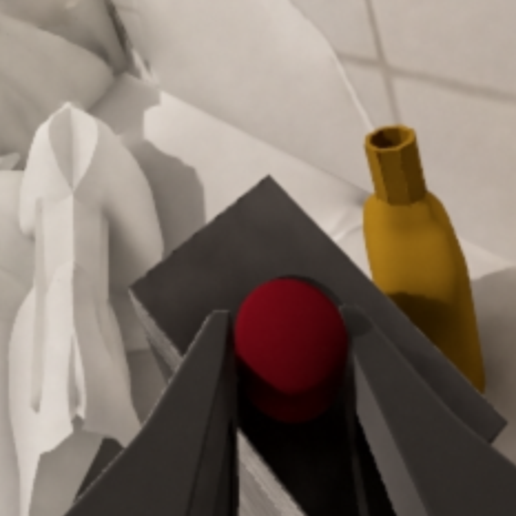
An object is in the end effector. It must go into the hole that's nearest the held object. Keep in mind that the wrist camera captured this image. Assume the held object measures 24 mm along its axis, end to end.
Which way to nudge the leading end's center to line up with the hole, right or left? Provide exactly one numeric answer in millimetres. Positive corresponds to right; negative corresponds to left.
2.2
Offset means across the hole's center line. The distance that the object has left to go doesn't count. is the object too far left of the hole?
yes
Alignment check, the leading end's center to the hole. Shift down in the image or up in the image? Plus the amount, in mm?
Up, 5.4 mm
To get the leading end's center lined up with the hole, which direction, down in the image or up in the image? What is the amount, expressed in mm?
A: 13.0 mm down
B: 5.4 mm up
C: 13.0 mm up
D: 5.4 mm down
B
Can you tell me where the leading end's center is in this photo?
(287, 362)
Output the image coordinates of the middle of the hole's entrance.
(297, 332)
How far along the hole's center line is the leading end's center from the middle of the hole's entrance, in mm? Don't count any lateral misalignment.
Unclear when looking along the axis: about 1 to 14 mm. A side view would help.
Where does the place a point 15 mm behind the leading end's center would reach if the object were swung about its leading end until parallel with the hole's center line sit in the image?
(298, 342)
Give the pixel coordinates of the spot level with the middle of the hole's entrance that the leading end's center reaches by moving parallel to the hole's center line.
(286, 365)
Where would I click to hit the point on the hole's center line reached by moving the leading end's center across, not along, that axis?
(299, 328)
